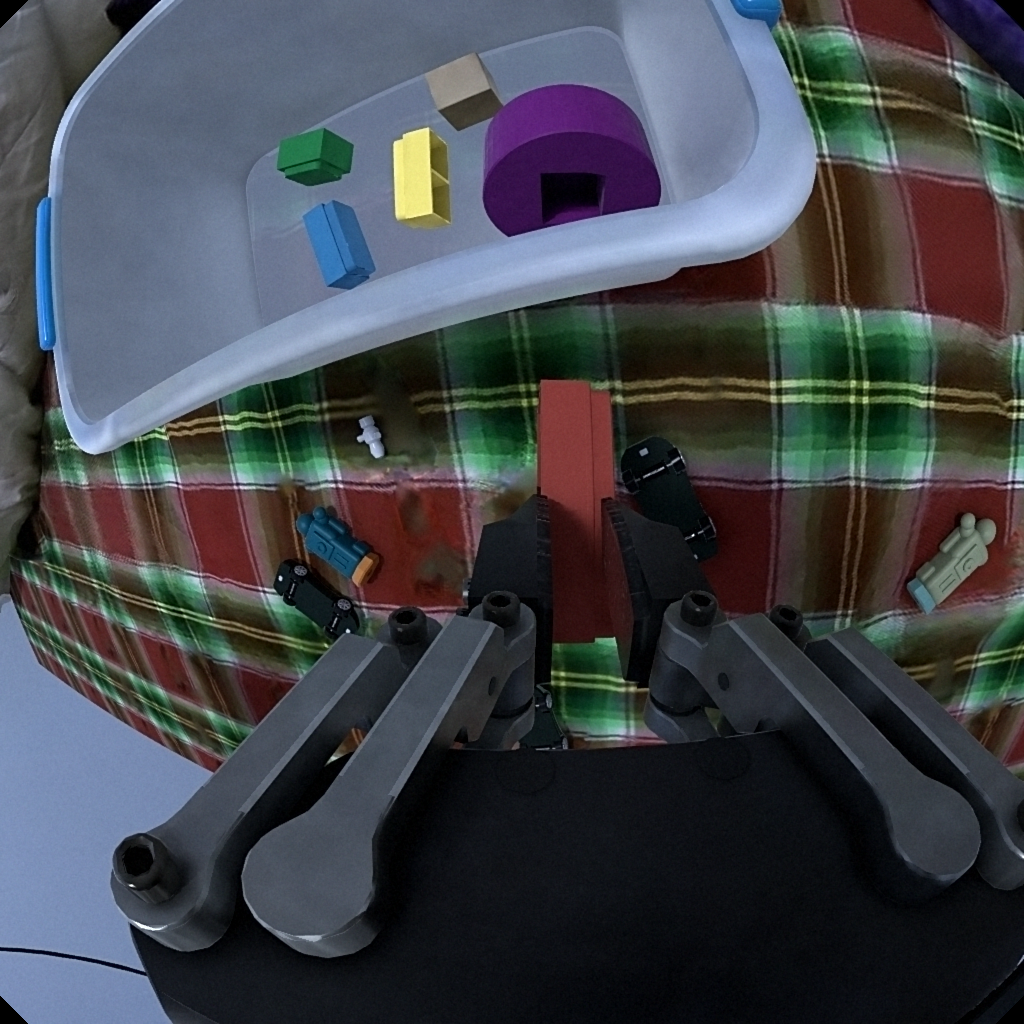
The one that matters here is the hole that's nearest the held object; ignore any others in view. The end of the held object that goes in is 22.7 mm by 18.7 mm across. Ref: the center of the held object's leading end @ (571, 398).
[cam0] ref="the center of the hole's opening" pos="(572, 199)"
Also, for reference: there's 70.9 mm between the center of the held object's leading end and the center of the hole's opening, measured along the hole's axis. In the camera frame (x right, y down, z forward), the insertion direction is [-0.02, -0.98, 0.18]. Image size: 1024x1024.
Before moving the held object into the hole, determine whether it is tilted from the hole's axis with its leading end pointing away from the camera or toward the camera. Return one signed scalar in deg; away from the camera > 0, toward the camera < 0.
1
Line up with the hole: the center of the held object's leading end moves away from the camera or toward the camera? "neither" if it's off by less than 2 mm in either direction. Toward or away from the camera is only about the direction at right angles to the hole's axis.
Toward
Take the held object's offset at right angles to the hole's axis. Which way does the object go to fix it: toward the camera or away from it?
Toward the camera, 9 mm.
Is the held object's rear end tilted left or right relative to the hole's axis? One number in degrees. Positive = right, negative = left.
-2
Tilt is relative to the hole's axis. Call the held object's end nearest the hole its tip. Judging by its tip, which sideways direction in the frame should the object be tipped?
Left
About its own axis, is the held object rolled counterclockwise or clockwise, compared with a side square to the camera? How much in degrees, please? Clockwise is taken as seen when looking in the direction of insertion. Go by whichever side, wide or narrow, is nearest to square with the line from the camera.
Clockwise, 7 deg
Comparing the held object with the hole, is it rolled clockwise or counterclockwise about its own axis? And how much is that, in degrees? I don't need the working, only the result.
Clockwise, 4 deg
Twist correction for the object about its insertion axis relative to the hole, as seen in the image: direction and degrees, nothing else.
counterclockwise 4°
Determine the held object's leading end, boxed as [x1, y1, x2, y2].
[537, 379, 608, 413]
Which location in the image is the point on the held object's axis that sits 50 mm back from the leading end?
(573, 576)
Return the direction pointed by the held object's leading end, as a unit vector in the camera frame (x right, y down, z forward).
[0.02, -0.98, 0.19]
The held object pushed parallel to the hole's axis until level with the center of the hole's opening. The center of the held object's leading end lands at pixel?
(556, 218)
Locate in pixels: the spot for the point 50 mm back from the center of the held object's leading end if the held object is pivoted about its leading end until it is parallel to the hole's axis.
(580, 576)
